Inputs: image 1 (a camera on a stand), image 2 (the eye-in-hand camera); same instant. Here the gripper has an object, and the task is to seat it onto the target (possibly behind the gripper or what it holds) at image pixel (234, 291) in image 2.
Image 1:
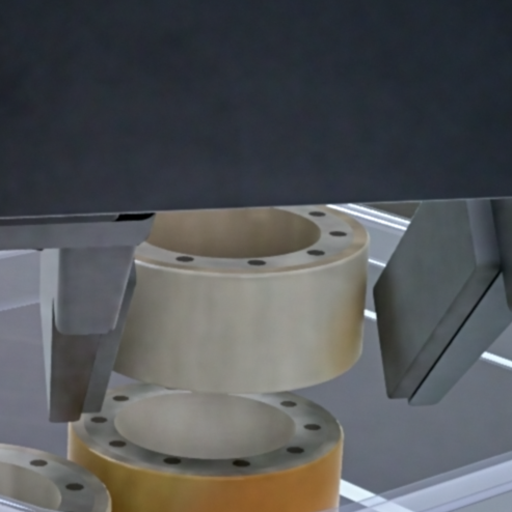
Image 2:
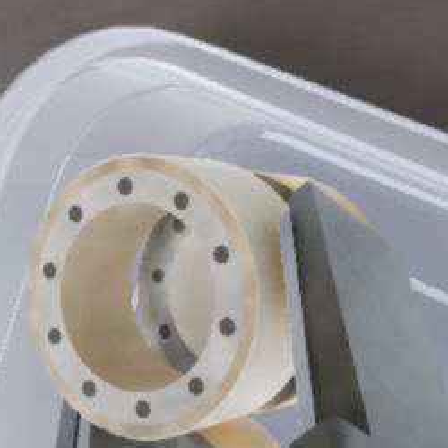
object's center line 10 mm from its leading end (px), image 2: [165, 294]
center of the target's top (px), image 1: [205, 423]
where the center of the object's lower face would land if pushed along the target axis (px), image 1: [217, 424]
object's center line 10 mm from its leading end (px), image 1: [224, 279]
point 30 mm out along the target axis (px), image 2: [125, 299]
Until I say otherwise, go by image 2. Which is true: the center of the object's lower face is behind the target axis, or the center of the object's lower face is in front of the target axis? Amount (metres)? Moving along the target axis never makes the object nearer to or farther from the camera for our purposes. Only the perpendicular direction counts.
0.0018 m in front
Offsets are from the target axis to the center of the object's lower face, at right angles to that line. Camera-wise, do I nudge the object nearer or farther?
farther
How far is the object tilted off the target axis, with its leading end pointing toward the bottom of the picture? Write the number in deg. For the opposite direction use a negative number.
-1
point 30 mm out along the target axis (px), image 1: [213, 231]
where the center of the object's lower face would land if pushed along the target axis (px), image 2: [243, 288]
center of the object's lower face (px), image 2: [201, 290]
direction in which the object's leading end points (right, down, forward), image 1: [0.00, 0.93, 0.36]
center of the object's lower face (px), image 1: [221, 343]
